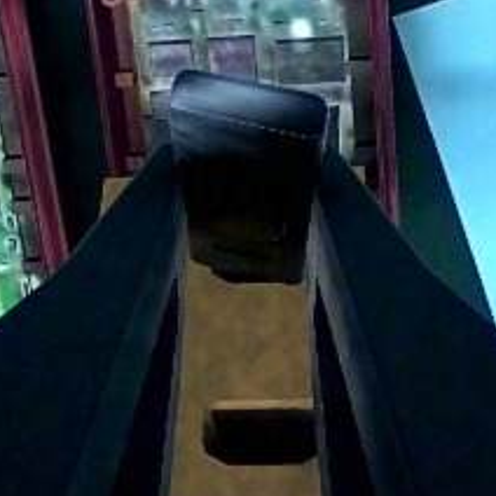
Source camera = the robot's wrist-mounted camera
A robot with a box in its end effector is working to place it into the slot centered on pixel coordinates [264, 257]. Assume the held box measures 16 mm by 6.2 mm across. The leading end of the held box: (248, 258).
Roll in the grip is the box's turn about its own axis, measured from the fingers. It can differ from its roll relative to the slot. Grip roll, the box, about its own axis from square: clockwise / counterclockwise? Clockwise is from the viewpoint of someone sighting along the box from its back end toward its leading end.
Clockwise

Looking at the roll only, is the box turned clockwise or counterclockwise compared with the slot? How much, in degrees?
Clockwise, 12 deg

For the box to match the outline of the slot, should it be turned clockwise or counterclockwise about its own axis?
Counterclockwise

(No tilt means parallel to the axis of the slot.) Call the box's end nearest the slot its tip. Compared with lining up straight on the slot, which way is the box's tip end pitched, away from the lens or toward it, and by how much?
Away from the lens, 7°

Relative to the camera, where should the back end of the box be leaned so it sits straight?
Away from the camera

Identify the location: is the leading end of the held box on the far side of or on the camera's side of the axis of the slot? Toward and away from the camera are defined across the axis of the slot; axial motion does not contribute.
Camera's side

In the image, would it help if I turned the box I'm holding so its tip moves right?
Yes

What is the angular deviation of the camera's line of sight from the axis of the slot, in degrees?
25 deg

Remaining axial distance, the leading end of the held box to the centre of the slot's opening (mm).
28 mm

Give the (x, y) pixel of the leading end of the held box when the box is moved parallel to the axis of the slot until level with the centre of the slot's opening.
(269, 336)

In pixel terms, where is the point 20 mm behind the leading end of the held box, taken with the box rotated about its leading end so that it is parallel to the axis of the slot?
(228, 186)
